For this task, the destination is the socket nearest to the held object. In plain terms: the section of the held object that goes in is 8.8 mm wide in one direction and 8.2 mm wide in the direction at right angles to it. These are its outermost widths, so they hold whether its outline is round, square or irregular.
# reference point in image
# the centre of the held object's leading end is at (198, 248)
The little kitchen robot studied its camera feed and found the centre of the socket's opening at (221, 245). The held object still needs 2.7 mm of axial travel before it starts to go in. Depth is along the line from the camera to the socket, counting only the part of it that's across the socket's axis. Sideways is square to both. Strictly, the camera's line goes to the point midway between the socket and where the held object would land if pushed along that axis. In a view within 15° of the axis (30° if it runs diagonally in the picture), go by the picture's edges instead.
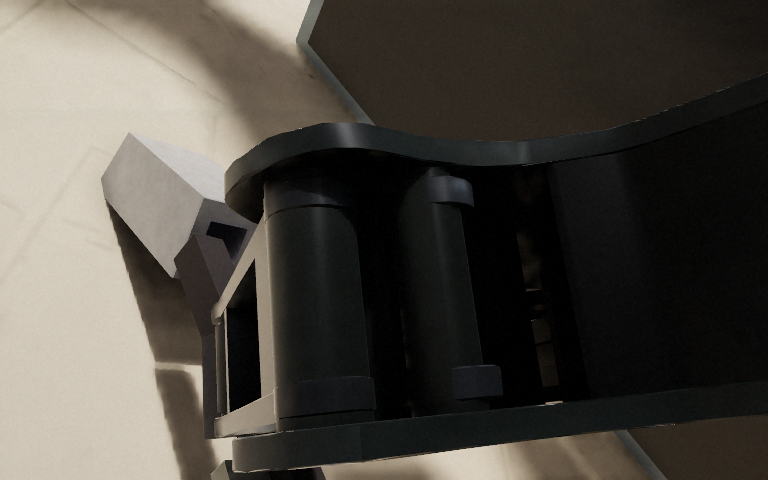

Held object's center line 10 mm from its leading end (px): (210, 281)
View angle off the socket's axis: 35°
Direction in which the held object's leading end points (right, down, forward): [-0.43, -0.70, 0.57]
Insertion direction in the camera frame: [-0.60, -0.40, 0.70]
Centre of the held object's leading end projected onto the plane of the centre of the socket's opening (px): (193, 243)
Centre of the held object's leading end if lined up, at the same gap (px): (226, 250)
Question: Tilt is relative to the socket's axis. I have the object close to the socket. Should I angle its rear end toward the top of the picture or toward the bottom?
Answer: Top
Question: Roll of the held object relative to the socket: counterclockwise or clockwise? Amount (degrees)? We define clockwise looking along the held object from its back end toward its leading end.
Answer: 4° clockwise
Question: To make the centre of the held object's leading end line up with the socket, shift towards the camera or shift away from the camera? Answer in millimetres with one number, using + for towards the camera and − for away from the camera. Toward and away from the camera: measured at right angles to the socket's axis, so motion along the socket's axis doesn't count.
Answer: -6
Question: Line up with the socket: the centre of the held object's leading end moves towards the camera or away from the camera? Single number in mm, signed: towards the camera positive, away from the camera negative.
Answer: -6
